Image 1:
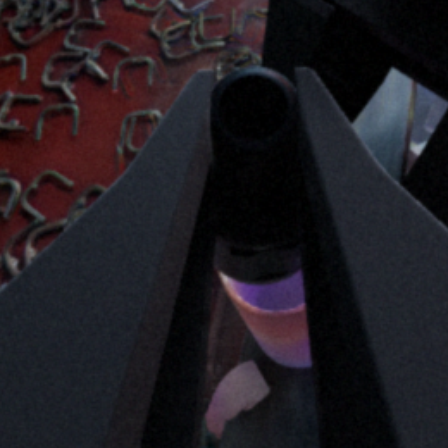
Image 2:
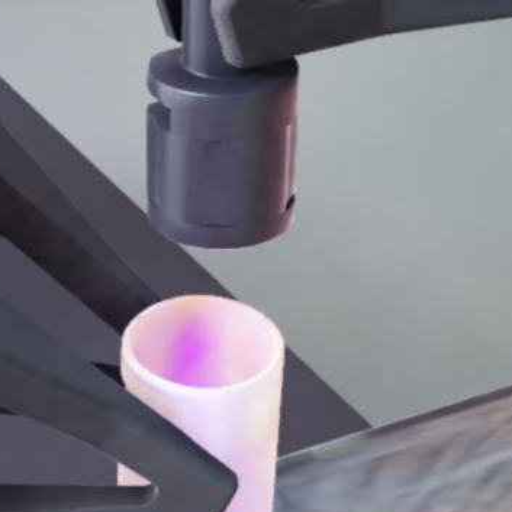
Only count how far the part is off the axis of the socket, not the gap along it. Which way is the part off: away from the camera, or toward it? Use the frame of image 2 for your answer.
away

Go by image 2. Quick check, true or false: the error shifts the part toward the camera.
False

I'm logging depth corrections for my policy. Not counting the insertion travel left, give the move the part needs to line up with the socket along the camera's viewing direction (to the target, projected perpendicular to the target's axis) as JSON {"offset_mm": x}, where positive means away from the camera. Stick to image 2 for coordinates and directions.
{"offset_mm": -1.2}

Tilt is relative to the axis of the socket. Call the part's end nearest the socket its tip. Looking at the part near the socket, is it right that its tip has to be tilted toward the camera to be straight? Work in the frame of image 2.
No

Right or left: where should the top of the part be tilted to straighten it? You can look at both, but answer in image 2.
right

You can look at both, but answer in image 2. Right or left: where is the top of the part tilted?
left

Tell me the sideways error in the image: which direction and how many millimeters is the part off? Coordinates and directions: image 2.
Right, 2.0 mm

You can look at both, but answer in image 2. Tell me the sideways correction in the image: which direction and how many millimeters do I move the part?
Left, 2.0 mm
